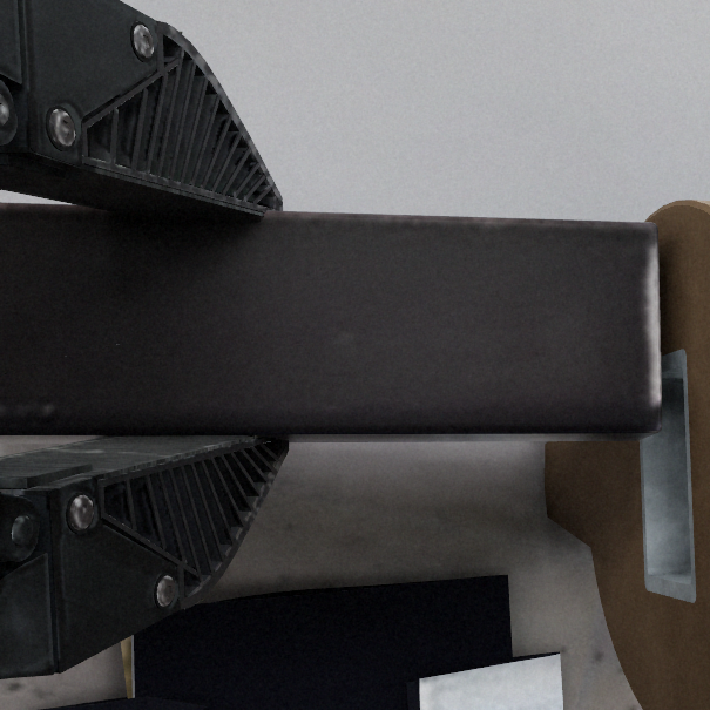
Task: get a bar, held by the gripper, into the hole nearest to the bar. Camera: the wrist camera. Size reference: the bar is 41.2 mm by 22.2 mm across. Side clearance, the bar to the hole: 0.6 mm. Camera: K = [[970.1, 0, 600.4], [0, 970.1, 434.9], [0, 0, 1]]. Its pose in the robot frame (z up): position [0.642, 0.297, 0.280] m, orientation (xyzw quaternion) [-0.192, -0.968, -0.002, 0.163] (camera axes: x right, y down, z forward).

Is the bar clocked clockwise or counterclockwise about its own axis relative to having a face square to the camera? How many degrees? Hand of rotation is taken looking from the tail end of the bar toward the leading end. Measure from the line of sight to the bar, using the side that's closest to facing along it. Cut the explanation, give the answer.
Counterclockwise, 10°
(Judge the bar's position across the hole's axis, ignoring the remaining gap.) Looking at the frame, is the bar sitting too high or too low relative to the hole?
Too high
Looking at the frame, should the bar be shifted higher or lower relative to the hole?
Lower
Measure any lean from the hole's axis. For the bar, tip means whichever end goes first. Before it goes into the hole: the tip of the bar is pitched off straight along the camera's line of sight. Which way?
Toward the lens
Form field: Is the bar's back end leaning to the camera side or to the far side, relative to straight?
The back end leans 10° to the far side.
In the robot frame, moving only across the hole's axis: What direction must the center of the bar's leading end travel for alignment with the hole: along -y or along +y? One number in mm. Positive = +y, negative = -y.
27
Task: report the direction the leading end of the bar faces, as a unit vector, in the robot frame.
[-0.91, 0.37, 0.17]
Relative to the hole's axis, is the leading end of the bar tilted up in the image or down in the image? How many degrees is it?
Down, 1°
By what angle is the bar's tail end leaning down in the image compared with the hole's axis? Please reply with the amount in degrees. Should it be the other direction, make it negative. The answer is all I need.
-1
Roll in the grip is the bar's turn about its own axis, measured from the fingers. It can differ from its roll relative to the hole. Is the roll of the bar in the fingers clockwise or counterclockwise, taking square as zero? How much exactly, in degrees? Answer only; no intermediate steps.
Counterclockwise, 11°
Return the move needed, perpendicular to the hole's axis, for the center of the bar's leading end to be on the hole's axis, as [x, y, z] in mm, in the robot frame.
[10.1, 26.6, -2.6]
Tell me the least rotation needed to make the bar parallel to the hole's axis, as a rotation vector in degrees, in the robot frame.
[-3, -9, 2]
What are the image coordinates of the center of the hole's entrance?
[664, 476]
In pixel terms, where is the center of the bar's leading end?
[649, 336]
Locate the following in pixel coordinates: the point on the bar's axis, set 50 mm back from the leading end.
[398, 333]
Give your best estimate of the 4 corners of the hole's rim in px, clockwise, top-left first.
[639, 379], [682, 366], [691, 585], [647, 575]
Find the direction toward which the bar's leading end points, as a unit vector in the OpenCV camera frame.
[0.99, 0.00, 0.15]
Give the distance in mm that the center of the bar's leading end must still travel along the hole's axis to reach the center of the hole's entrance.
3 mm
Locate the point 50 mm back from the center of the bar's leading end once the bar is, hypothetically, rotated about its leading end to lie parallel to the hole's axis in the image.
[400, 333]
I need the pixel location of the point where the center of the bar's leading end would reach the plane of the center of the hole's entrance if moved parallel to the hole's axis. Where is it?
[663, 336]
